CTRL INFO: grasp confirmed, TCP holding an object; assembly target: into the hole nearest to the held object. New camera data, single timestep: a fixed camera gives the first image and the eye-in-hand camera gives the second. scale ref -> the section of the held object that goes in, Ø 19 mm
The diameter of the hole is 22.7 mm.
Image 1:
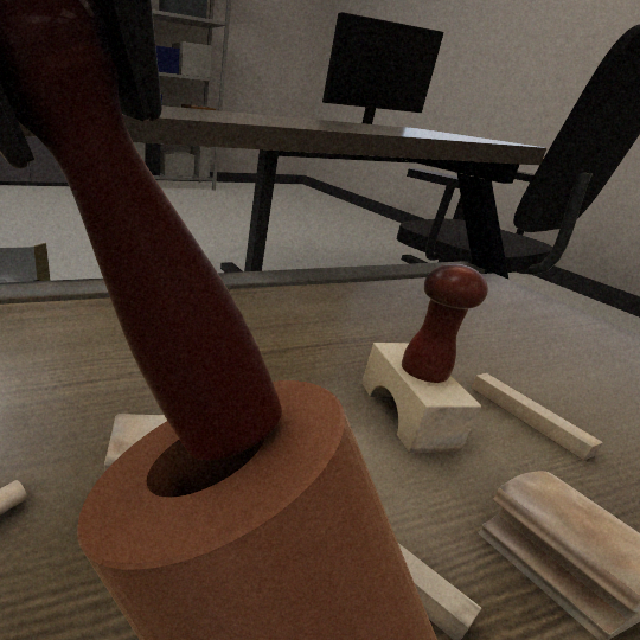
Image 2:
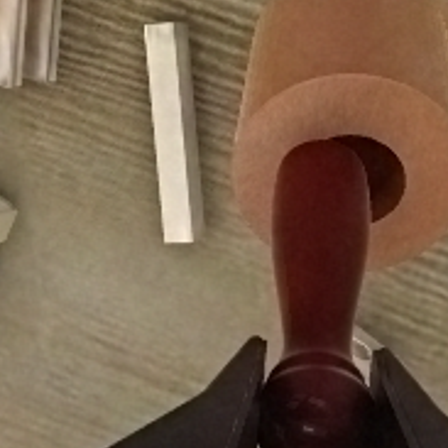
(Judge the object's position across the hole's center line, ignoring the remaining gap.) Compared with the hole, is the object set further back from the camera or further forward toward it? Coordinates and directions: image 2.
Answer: Further forward
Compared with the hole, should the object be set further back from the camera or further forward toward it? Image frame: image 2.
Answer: Further back
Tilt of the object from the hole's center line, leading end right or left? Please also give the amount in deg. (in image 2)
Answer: 0°
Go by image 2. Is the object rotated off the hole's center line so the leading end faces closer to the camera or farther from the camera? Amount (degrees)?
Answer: 0°
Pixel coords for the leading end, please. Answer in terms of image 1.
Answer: (235, 430)
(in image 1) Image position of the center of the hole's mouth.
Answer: (205, 452)
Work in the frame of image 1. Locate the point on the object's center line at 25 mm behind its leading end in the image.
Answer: (171, 299)
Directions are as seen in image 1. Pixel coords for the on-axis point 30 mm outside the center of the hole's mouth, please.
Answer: (125, 295)
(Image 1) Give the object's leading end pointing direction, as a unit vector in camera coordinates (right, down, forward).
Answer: [0.42, 0.87, 0.25]
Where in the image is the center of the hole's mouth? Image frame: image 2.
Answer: (350, 182)
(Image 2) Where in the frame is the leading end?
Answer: (321, 175)
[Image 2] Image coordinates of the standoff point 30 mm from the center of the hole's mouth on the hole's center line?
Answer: (349, 278)
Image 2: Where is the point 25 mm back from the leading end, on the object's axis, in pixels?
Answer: (318, 254)
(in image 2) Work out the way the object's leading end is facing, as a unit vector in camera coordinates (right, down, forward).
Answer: [0.03, -0.64, 0.77]
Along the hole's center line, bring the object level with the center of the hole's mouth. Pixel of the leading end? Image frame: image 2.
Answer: (321, 171)
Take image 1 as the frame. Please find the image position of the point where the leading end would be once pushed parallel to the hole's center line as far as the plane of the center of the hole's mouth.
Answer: (239, 437)
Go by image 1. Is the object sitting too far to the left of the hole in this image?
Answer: No
